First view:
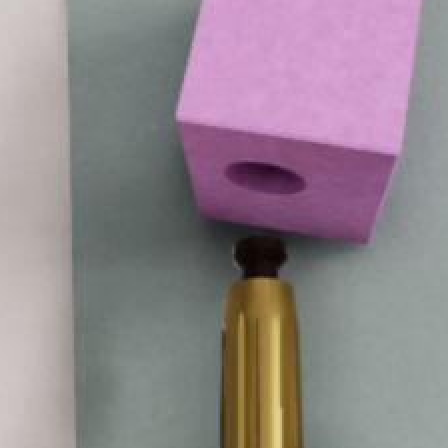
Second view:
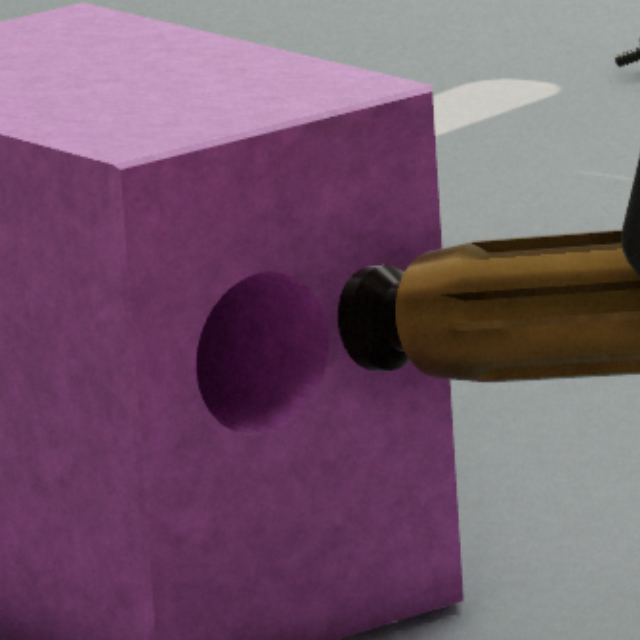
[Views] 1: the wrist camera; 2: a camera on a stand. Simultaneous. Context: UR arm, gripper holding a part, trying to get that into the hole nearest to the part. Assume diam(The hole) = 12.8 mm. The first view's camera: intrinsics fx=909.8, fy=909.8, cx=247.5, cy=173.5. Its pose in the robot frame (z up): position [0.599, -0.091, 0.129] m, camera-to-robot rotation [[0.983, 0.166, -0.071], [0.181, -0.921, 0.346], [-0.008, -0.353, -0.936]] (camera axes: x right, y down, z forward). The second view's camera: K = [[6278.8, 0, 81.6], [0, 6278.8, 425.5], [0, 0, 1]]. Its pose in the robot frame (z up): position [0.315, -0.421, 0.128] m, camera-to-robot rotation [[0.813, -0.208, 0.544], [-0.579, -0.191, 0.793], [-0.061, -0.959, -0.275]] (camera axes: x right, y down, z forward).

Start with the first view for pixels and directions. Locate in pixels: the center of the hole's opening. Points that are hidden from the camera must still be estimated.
[265, 178]
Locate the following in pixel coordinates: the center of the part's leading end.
[259, 247]
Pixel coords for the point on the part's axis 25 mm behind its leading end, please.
[261, 420]
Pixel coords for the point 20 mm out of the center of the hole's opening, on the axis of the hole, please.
[241, 305]
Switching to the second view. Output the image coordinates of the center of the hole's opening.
[263, 353]
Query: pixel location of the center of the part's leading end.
[371, 319]
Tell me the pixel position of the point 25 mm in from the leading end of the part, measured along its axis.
[621, 302]
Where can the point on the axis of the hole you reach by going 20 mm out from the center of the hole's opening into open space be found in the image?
[424, 402]
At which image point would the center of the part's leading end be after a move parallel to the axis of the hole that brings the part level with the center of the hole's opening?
[273, 291]
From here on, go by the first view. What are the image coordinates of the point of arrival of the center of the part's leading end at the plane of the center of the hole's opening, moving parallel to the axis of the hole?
[274, 169]
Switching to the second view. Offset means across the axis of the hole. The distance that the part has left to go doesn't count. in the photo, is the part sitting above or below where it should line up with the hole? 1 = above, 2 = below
1
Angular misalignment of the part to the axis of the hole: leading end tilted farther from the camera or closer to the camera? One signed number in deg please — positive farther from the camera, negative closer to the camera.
-5.1
